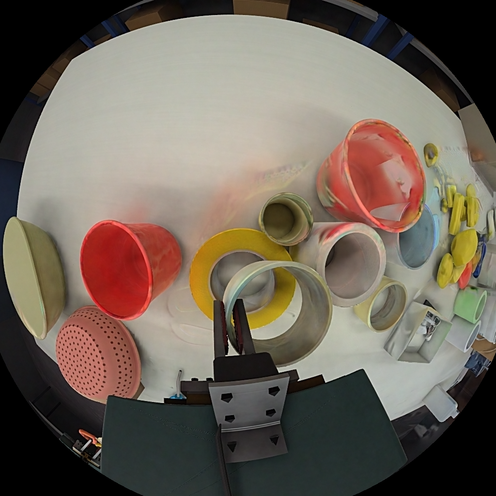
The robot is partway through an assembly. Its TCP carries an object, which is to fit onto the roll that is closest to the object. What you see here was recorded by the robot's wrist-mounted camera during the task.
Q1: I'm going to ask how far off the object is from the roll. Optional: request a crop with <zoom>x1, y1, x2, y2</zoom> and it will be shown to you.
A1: <zoom>130, 180, 390, 440</zoom>
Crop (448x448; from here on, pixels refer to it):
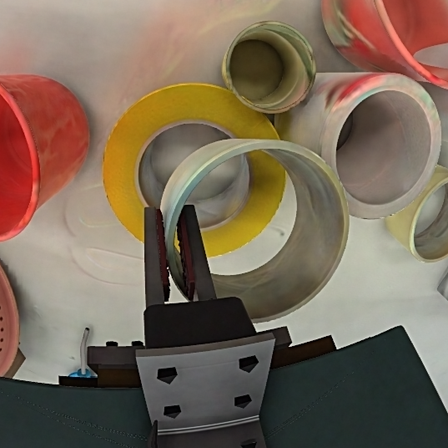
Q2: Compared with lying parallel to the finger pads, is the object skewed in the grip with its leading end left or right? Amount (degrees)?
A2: 0 degrees
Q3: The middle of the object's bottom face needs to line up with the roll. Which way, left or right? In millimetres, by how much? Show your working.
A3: Leading end at x=235, y=213, roll at x=193, y=179
Gap along the axis ≈ 38.3 mm
Pushed straight on, it lands at x=230, y=191
Its miss has a component of 36.8 px right
Scale that way ≈ 1.4 px/mm
Offset = 36.8 / 1.4 = 26.3 mm
=> 26.3 mm left
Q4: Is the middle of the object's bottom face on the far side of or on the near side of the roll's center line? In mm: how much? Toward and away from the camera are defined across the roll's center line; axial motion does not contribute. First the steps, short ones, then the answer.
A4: Leading end at x=235, y=213, roll at x=193, y=179
Gap along the axis ≈ 38.3 mm
Pushed straight on, it lands at x=230, y=191
Its miss has a component of 14.2 px to the far side
Scale that way ≈ 1.31 px/mm
Offset = 14.2 / 1.31 = 10.8 mm
=> 10.8 mm to the far side
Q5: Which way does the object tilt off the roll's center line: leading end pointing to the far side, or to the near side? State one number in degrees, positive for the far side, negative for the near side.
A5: 10
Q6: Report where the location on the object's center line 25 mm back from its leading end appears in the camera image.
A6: x=247, y=223
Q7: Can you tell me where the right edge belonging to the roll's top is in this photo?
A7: x=287, y=173
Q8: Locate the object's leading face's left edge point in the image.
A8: x=160, y=219
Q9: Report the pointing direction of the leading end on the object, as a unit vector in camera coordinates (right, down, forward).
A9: [-0.17, 0.06, 0.98]
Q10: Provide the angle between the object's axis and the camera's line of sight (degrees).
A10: 21
